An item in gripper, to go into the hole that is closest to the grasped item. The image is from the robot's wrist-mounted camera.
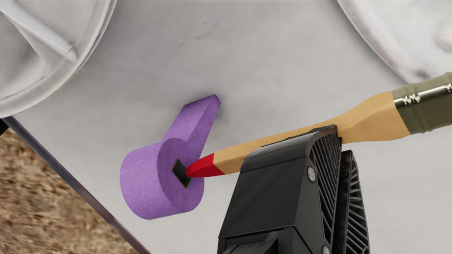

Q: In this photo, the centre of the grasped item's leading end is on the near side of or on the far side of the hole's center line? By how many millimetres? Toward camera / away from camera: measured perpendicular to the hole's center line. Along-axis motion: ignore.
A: 4.2 mm to the far side

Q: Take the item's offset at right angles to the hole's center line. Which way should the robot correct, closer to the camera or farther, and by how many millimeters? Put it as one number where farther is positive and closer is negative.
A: -4.2 mm

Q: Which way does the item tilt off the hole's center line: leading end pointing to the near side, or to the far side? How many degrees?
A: 0°

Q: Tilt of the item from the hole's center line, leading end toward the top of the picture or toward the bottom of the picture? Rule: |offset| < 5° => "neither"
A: neither

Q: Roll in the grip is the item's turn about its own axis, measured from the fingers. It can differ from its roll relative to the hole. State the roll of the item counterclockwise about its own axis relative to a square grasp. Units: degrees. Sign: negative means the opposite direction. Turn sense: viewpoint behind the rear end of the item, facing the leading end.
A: 17

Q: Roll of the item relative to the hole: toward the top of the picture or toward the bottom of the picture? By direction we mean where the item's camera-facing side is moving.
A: down

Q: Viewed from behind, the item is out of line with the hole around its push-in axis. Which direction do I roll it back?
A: Clockwise

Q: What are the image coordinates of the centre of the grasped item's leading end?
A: (187, 172)

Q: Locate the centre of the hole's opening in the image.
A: (182, 173)

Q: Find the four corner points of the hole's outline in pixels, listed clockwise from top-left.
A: (178, 159), (191, 176), (186, 188), (172, 170)

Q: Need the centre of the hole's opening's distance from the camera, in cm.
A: 22.0 cm

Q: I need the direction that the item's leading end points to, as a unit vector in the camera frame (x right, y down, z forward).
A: [-0.83, 0.27, 0.49]

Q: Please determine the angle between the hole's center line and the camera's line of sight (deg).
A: 53

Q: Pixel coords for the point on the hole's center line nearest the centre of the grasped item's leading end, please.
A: (182, 173)

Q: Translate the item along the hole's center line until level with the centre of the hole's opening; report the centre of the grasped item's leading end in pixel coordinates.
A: (187, 172)
